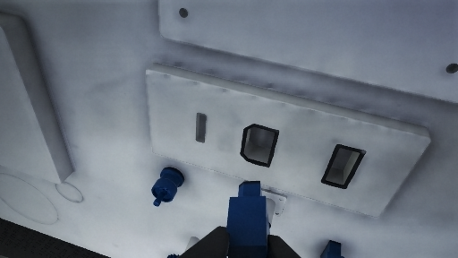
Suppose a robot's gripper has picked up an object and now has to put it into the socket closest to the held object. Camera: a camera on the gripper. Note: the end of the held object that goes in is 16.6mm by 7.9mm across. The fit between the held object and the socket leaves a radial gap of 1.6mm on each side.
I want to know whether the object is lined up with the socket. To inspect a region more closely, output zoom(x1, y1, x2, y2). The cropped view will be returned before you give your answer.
zoom(160, 38, 380, 258)
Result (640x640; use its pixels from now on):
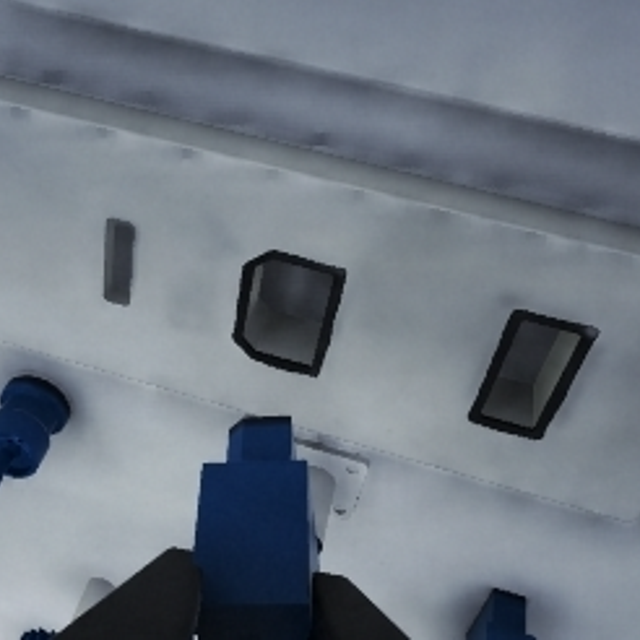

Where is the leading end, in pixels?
(265, 461)

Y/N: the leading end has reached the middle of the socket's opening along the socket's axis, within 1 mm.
no

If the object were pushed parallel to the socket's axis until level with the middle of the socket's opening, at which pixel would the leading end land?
(309, 317)

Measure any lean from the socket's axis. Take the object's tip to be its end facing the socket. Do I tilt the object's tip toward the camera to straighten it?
Yes.

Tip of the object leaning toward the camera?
No

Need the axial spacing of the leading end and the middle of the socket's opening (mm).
29 mm

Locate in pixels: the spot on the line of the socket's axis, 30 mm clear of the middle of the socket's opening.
(235, 461)

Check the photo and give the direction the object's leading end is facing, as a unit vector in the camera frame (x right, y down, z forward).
[0.08, -0.61, 0.79]

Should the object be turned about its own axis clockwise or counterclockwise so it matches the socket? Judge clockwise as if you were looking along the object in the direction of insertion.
clockwise

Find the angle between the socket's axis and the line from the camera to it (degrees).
41°

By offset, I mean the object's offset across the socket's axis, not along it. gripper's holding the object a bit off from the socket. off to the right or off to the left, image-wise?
to the right

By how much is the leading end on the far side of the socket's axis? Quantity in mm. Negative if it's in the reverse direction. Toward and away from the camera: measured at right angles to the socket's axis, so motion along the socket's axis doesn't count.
-1

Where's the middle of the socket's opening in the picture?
(284, 314)

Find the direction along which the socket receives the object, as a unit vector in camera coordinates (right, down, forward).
[0.28, -0.59, 0.76]
